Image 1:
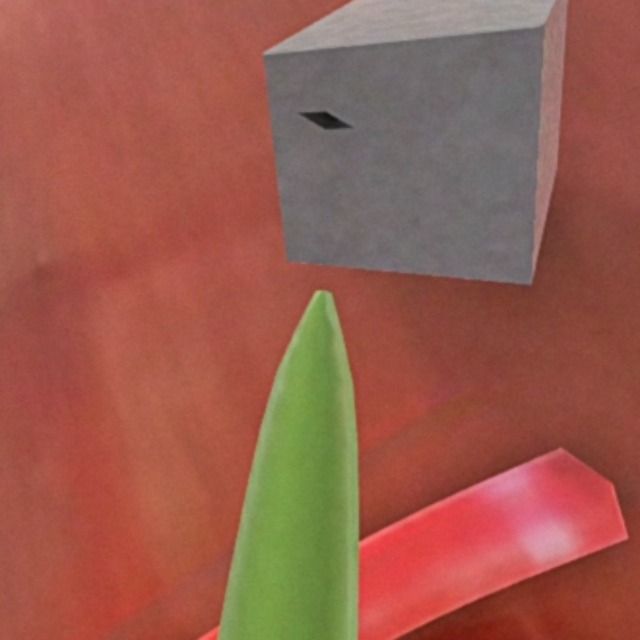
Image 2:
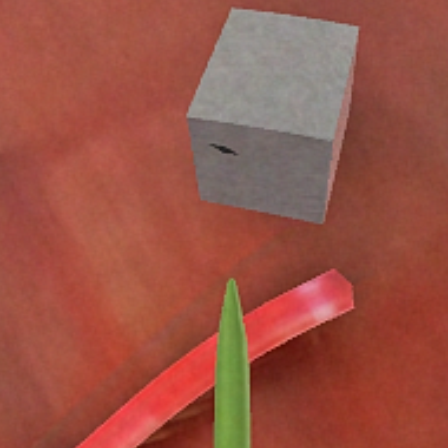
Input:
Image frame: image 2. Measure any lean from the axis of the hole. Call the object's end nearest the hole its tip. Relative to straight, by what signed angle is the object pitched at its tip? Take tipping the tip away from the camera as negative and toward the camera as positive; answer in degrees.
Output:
-2°
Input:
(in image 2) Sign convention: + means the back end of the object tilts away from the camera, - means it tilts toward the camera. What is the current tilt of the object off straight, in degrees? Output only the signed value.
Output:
-2
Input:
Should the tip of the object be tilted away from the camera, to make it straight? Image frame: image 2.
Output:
No
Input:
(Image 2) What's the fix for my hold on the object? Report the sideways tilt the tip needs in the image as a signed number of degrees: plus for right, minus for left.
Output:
15°
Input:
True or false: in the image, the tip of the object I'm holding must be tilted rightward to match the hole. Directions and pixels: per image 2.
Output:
True
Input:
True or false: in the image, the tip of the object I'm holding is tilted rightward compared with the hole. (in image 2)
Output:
False
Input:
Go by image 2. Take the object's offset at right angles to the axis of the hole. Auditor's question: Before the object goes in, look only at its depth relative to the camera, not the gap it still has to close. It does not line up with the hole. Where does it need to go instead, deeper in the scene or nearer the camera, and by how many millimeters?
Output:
Nearer the camera, 6.2 mm
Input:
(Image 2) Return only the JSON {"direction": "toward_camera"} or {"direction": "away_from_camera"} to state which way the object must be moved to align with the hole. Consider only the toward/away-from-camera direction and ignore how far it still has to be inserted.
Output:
{"direction": "toward_camera"}
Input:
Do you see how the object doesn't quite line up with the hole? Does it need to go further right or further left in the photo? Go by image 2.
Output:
It needs to go further left.
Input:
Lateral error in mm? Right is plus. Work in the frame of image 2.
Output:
9.5 mm
